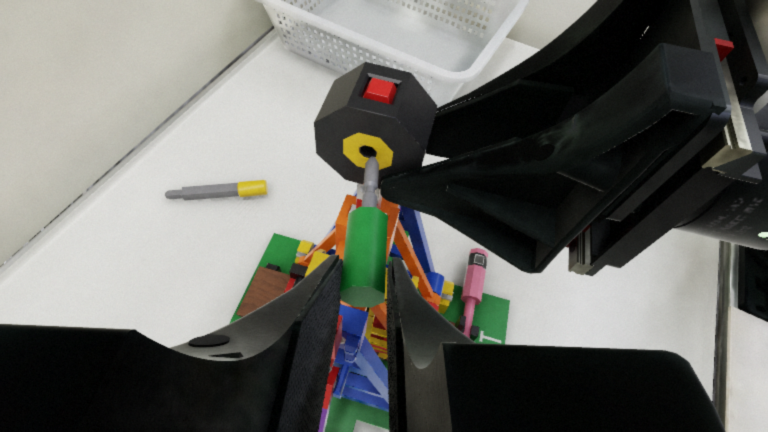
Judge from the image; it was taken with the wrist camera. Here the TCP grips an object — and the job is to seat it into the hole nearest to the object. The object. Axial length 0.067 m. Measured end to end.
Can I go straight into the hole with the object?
Not yet. Tilt the object's tail end 10° left and 8° to the far side, pivoting on its leading end. Move the object 0.003 m left and 0.001 m to the near side. Then guide it straight in.
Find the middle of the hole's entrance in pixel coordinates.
[367, 152]
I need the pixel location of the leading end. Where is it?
[372, 158]
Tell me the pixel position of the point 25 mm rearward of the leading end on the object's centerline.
[369, 202]
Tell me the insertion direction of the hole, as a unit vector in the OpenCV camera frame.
[0.24, -0.81, 0.53]
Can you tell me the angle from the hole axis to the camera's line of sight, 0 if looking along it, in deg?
51
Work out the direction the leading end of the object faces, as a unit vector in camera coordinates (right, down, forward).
[0.04, -0.78, 0.62]
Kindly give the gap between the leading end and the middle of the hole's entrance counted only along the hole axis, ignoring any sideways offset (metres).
0.001
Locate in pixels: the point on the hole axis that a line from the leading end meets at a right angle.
[366, 154]
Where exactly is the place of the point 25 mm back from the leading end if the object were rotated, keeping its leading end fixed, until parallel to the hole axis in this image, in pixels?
[356, 204]
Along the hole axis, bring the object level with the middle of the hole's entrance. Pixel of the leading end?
[373, 156]
